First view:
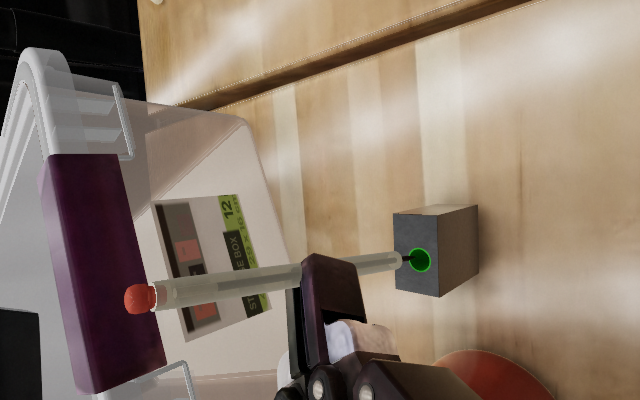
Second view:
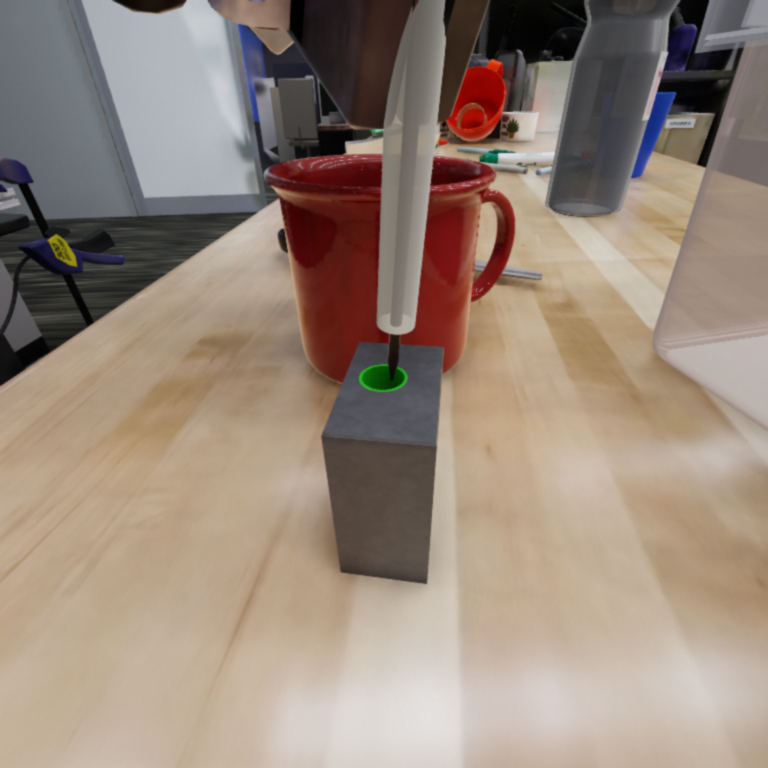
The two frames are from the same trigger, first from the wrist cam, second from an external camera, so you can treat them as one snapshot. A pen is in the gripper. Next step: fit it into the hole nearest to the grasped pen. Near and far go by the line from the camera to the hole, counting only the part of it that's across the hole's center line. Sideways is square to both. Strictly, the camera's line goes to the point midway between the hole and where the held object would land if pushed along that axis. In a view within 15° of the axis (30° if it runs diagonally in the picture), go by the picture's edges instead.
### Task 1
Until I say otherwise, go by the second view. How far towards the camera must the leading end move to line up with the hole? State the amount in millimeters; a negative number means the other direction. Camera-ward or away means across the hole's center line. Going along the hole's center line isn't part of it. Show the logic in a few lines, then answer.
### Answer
The second view: leading end at (391, 380), hole at (383, 377)
The first view: leading end at (414, 257), hole at (419, 259)
Let g be the gap along the axis, d the offset away from the second view's camera, and s the offset to the right in the second view
s ≈ 2.0 mm
In the second view it looks -0.7 mm out along the axis: 0.83 g + 0.56 d - 0.01 s = -0.7
In the first view it looks -2.0 mm across the axis (down is positive): 0.95 d - 0.31 s = -2.0
Solving: g = 0.2 mm, d = -1.5 mm
So: -1.5
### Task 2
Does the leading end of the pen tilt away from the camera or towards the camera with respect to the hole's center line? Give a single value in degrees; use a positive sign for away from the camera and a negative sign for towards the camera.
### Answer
7
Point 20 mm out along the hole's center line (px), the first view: (397, 269)
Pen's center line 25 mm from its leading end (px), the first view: (382, 262)
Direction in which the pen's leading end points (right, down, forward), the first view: [0.74, 0.02, 0.68]
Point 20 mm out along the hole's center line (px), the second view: (381, 300)
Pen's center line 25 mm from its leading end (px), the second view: (398, 285)
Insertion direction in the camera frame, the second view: [0.02, 0.82, 0.58]
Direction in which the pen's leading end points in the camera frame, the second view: [-0.05, 0.74, 0.67]
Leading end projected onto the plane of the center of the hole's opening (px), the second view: (391, 380)
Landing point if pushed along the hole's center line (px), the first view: (415, 257)
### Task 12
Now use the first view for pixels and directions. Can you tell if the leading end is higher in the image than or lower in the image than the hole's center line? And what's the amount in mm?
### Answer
Higher, 2.0 mm
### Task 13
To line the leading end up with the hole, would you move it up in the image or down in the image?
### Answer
Down
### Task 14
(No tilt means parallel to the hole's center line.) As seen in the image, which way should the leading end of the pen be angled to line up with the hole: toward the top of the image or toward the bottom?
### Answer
top
